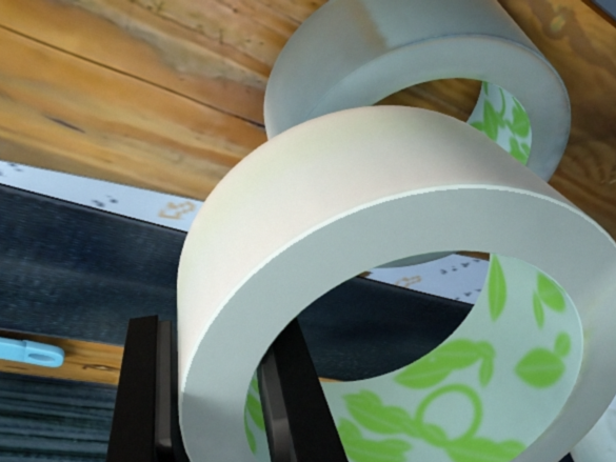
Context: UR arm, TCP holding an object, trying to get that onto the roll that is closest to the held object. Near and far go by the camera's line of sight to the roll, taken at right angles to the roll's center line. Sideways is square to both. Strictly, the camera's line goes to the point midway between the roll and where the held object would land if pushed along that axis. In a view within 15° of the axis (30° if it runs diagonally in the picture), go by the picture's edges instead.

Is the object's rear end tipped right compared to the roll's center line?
yes
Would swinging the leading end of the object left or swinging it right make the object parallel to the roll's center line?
right
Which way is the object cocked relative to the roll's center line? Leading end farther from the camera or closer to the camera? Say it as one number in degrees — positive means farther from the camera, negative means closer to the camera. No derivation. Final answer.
15.4
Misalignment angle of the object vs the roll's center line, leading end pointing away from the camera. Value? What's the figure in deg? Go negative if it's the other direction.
15.4
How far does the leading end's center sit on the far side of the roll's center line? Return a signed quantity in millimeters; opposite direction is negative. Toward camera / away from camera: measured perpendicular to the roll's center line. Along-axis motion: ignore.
-18
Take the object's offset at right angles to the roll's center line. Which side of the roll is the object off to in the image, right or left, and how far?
Left, 31 mm
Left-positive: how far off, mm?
31 mm
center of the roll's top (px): [425, 173]
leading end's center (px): [362, 283]
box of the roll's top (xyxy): [280, 36, 571, 268]
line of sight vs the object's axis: 38.6°
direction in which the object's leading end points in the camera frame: [-0.18, -0.52, 0.83]
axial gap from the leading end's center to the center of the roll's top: 49 mm
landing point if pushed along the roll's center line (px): [329, 173]
